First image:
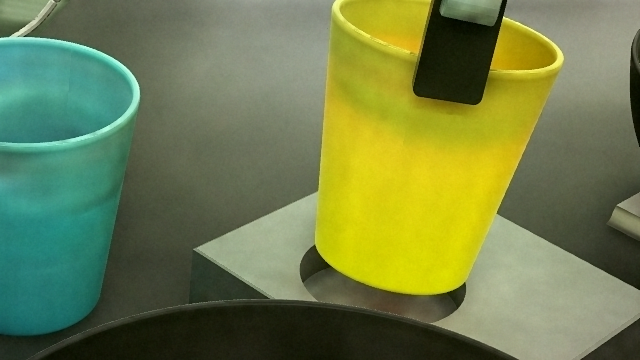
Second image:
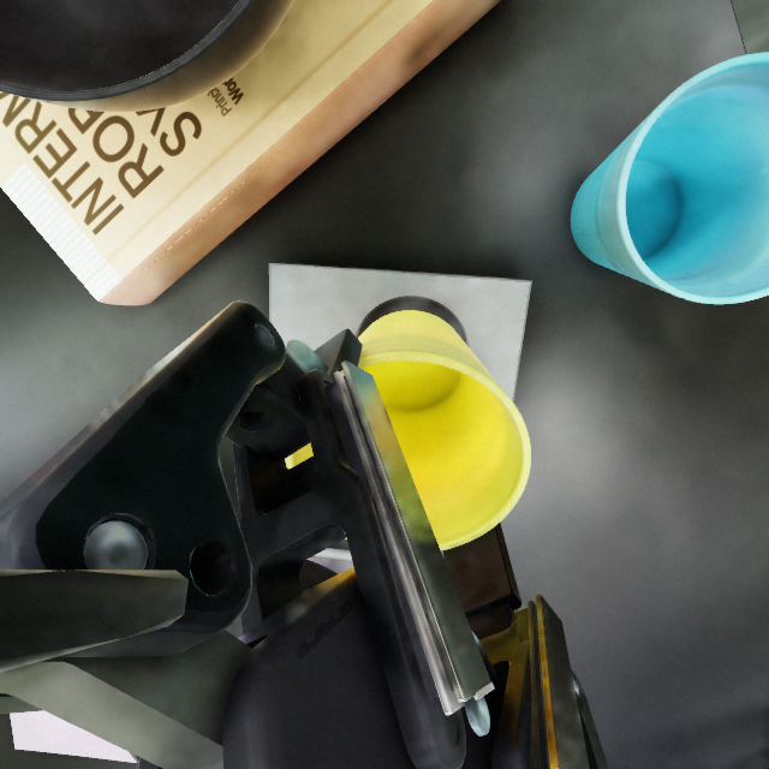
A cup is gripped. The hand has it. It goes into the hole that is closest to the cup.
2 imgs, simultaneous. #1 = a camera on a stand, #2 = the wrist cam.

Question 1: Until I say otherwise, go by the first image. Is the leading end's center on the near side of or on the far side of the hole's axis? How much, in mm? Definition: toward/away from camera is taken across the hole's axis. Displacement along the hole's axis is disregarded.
2.5 mm to the far side
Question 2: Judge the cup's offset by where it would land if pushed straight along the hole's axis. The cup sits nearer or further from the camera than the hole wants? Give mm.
Further, 2.5 mm.
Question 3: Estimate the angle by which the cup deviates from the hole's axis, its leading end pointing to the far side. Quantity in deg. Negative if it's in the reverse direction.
-9
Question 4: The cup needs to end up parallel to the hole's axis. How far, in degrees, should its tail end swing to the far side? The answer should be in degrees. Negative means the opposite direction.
-9
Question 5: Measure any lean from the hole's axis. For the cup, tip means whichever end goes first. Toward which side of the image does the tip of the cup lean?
Left
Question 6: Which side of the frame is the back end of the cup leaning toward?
Right
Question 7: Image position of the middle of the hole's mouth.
(382, 277)
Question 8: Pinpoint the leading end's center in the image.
(390, 259)
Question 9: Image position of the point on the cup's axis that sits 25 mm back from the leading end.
(406, 195)
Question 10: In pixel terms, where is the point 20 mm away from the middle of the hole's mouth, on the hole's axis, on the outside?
(390, 229)
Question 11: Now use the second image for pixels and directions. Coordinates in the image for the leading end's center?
(409, 362)
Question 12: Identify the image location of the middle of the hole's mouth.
(410, 354)
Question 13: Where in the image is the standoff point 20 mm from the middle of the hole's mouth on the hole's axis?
(409, 362)
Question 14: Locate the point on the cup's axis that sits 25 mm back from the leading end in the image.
(409, 384)
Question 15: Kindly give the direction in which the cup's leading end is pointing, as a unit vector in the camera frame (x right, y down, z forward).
[0.06, -0.43, 0.90]
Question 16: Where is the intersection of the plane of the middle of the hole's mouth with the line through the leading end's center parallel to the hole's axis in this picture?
(410, 360)
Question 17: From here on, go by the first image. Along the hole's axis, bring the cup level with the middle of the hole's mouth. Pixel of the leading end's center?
(388, 273)
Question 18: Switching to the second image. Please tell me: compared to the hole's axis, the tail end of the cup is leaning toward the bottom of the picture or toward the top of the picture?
down
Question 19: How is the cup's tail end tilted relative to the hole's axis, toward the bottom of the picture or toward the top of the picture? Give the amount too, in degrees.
10 deg down
